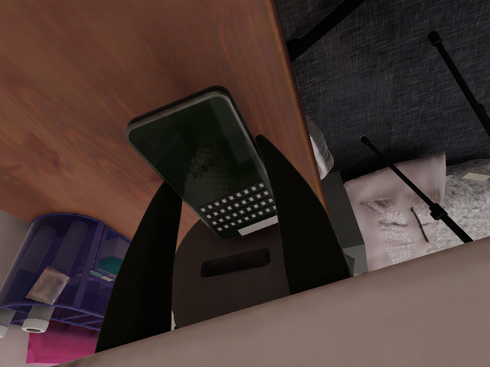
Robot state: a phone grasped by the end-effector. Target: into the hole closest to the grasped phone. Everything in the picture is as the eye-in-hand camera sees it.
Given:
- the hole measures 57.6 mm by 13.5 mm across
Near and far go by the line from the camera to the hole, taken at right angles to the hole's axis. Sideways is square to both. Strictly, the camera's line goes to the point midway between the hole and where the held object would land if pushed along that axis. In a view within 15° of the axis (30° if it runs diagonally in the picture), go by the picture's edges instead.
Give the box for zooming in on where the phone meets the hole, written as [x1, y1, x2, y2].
[130, 60, 380, 310]
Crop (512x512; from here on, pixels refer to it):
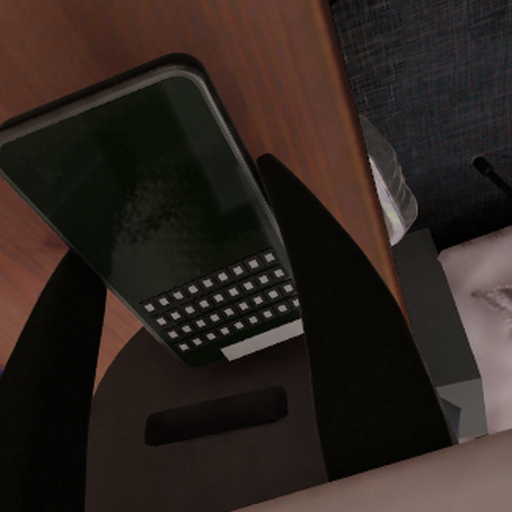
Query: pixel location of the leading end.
(259, 339)
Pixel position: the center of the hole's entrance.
(213, 416)
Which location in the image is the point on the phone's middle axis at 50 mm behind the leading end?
(186, 243)
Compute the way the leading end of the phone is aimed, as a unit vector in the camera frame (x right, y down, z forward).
[0.46, 0.67, 0.58]
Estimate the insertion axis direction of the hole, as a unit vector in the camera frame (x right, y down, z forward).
[0.38, 0.56, 0.74]
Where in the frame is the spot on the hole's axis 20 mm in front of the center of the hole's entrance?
(189, 396)
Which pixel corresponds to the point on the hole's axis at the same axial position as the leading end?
(191, 398)
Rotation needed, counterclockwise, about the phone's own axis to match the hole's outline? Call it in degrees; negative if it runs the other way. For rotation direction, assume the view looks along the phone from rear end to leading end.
-6
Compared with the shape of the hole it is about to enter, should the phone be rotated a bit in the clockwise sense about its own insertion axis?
Yes
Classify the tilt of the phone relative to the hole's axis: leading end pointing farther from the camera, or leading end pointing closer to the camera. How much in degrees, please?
closer, 11 deg
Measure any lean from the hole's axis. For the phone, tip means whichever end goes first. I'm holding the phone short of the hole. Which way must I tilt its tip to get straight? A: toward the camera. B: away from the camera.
B
